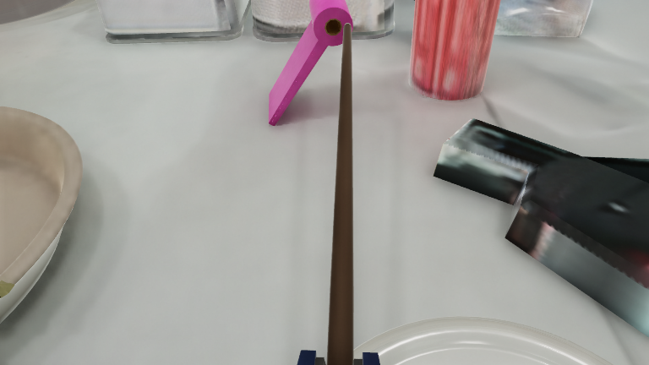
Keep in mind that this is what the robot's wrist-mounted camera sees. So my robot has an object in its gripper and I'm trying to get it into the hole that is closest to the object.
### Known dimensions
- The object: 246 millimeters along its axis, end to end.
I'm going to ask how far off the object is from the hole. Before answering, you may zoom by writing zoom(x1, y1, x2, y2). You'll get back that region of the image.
zoom(300, 0, 400, 100)
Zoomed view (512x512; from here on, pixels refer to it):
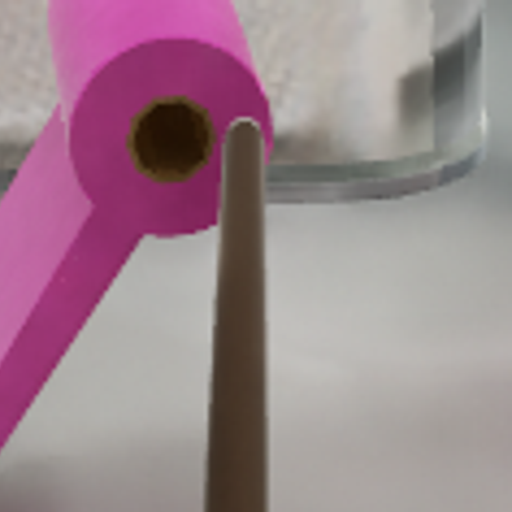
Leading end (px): (244, 131)
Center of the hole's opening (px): (171, 140)
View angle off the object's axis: 30 deg
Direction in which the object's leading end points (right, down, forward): [0.04, -0.75, 0.66]
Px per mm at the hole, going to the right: 9.7
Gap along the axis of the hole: 10 mm
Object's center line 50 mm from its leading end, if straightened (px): (316, 351)
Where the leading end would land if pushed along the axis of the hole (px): (232, 94)
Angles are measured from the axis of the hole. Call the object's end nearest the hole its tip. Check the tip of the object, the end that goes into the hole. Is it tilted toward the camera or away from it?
Toward the camera
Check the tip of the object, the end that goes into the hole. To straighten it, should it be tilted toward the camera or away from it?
Away from it
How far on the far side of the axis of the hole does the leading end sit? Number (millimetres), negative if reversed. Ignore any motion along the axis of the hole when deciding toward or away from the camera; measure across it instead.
-2
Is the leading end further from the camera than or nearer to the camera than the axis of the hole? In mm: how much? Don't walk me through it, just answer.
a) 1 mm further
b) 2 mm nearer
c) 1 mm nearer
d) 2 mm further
b
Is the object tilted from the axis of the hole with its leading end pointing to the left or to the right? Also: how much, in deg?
Right, 10 deg
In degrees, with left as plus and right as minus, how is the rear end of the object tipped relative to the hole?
+10°
